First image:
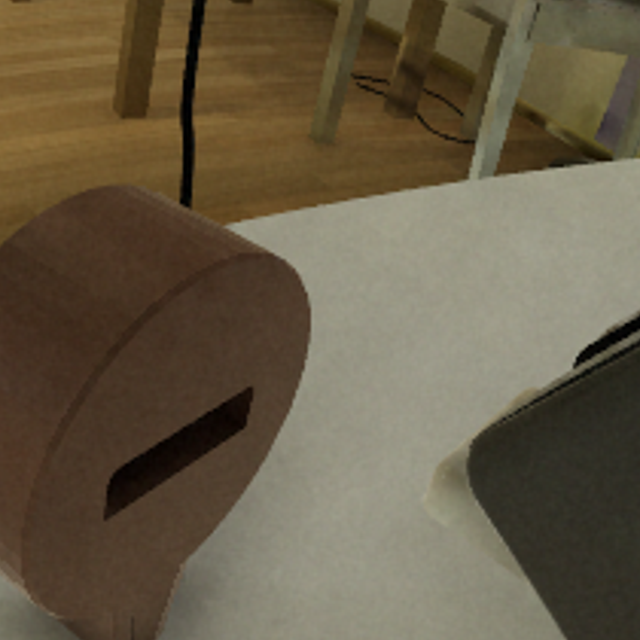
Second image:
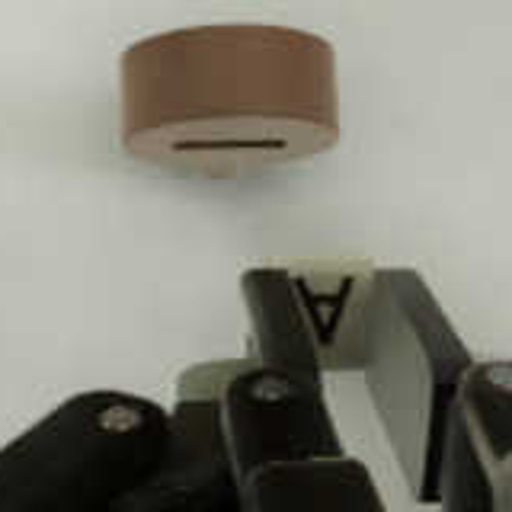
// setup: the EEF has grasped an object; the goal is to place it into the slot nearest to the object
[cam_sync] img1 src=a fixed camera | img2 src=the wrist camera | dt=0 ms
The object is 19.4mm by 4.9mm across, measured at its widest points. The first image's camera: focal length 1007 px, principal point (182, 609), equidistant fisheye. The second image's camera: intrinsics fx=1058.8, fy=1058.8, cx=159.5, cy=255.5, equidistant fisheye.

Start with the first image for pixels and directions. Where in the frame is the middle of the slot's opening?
(183, 448)
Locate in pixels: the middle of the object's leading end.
(477, 437)
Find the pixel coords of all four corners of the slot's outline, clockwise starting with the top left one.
(109, 474), (256, 382), (245, 427), (103, 522)
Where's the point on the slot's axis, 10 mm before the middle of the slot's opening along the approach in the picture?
(268, 507)
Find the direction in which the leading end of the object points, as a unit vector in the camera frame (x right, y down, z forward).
[-0.74, -0.57, 0.36]
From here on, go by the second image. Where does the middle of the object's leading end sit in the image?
(320, 255)
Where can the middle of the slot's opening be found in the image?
(230, 144)
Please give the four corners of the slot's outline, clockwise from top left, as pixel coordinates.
(173, 142), (289, 139), (285, 147), (172, 149)
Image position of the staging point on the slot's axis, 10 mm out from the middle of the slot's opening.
(233, 200)
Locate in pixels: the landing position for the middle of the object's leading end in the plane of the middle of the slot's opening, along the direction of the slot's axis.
(313, 131)
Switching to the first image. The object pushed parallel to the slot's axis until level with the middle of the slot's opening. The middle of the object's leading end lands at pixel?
(289, 321)
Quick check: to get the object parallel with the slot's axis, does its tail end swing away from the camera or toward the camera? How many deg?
away, 1°
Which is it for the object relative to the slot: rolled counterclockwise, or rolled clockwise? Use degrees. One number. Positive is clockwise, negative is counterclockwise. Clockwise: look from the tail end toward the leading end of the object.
-1
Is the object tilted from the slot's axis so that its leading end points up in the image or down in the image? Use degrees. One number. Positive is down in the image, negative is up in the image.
0
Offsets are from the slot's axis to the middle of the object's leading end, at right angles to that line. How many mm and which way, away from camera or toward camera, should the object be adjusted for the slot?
5 mm toward the camera.
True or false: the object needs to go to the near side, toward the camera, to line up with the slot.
True
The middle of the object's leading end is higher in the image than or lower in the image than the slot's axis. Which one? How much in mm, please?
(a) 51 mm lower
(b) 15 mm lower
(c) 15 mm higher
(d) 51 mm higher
c
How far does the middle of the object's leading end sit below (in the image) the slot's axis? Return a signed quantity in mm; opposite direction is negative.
-15
